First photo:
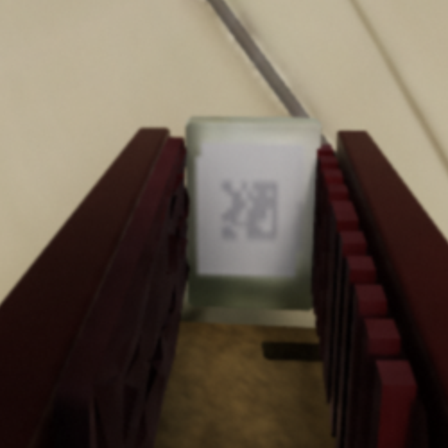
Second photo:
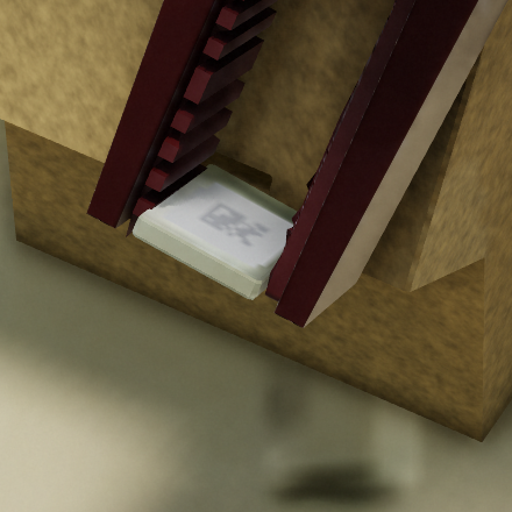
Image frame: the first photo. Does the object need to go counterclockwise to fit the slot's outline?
Yes
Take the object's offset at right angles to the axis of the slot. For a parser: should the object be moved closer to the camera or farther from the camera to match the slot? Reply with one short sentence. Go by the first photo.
It should be moved farther from the camera.
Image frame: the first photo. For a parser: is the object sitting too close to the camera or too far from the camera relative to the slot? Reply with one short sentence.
It is too close to the camera.
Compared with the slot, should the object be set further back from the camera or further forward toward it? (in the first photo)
Further back
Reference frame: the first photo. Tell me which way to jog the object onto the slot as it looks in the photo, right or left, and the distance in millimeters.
Right, 11 millimeters
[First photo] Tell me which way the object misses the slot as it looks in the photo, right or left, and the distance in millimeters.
Left, 11 millimeters
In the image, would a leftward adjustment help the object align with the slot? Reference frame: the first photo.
No
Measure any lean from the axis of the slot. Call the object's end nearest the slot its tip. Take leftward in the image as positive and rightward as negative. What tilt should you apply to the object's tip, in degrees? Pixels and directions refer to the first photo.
7.8°
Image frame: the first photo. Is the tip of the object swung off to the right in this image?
Yes.
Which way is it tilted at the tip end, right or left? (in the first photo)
right
